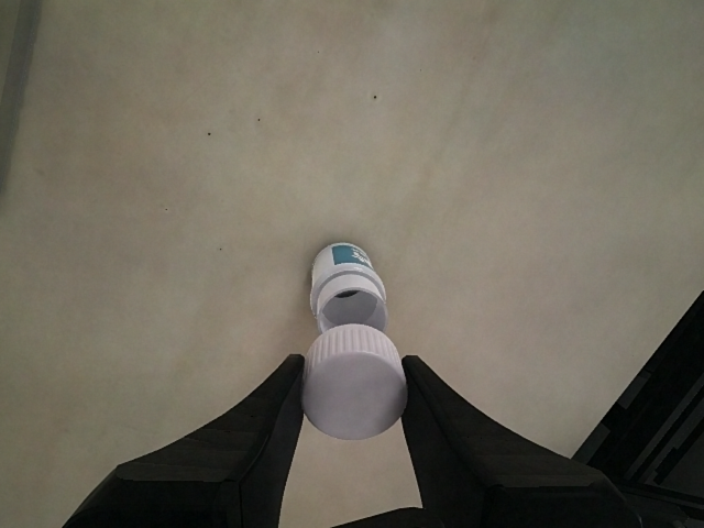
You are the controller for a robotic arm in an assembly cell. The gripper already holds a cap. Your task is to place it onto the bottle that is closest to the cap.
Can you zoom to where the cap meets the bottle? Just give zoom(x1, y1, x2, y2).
zoom(250, 240, 430, 420)
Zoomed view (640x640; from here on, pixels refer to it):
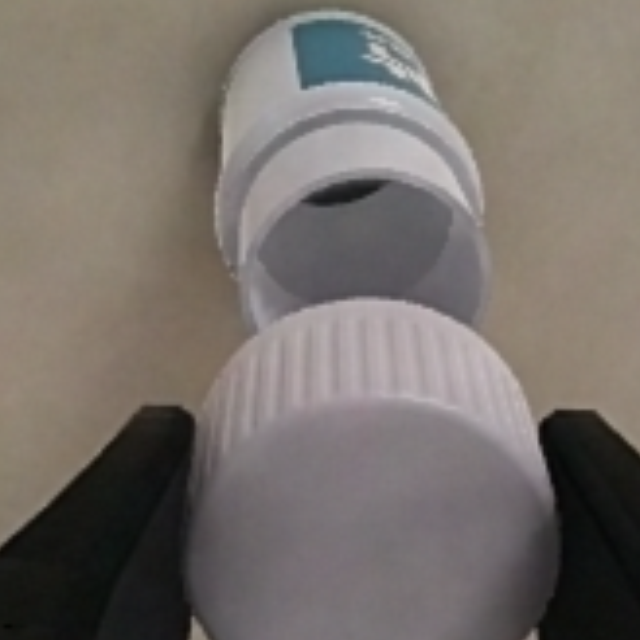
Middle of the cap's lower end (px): (364,447)
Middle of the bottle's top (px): (367,286)
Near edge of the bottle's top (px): (344,170)
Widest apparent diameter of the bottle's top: 255 px
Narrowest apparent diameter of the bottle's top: 227 px
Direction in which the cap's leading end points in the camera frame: [-0.04, -0.28, 0.96]
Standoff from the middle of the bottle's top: 19.6 mm
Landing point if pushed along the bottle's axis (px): (347,351)
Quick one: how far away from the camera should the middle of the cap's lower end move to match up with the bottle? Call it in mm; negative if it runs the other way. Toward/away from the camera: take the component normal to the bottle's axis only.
-8.2
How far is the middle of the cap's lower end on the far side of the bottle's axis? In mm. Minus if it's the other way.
8.2
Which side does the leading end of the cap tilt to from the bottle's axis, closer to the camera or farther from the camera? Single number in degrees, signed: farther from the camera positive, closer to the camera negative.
1
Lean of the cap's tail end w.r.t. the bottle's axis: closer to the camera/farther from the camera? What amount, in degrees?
Closer, 1°
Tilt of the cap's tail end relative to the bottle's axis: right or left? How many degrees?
Left, 4°
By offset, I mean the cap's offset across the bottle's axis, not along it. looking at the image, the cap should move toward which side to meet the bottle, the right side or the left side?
the right side
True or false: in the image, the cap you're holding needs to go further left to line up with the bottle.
False
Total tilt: 4°
